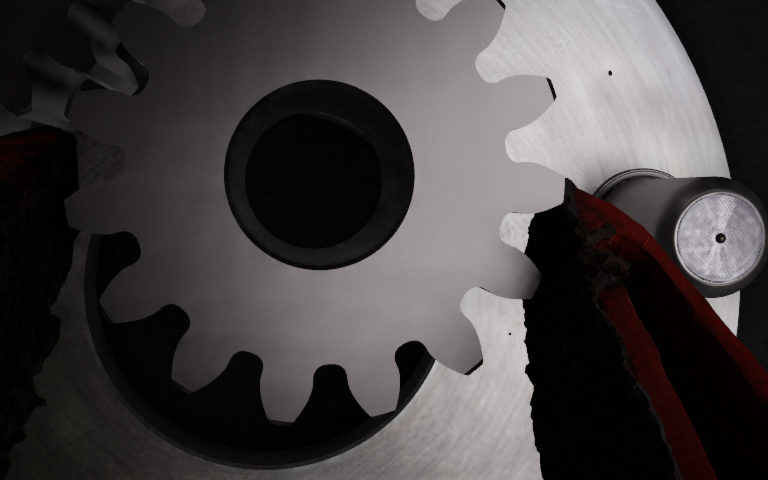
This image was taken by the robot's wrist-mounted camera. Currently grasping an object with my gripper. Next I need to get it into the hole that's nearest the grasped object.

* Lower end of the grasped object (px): [313, 180]
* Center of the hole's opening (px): [268, 287]
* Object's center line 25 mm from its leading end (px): [320, 175]
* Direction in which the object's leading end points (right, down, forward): [-0.10, -0.05, 0.99]
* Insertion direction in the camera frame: [-0.08, -0.05, 1.00]
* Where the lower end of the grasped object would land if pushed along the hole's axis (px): [312, 183]
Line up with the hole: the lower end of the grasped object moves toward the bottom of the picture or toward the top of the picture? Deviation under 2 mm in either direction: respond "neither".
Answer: Down
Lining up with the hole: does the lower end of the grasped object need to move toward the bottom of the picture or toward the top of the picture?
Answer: Down
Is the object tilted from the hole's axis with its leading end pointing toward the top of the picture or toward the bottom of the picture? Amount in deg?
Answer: 0 degrees
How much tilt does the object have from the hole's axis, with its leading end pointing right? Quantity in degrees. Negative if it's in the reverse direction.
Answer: -1
